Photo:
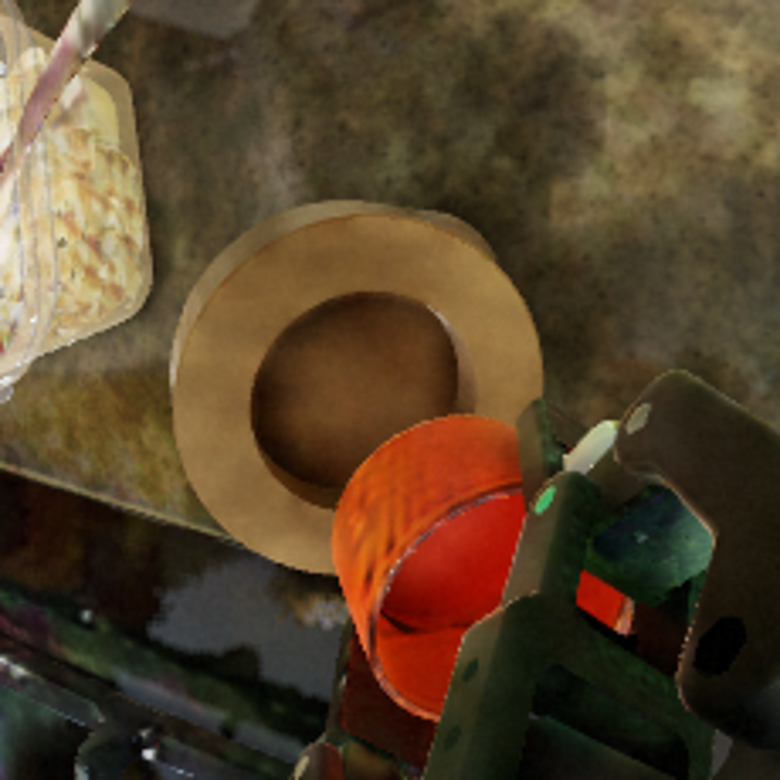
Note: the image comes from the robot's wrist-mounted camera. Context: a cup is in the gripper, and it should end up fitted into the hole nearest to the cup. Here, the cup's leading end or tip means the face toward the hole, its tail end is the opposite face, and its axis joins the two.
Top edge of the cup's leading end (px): [447, 413]
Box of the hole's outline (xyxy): [250, 291, 477, 512]
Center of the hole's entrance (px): [366, 406]
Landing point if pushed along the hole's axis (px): [414, 476]
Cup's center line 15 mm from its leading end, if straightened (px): [469, 554]
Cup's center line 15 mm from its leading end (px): [471, 559]
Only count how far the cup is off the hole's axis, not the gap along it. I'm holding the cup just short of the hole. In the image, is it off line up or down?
down
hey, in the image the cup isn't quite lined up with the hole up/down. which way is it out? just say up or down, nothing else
down
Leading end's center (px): [446, 521]
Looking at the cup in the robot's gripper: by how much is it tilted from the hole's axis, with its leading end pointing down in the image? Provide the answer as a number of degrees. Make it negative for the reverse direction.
-4
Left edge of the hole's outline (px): [250, 421]
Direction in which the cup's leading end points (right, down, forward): [-0.36, -0.48, 0.80]
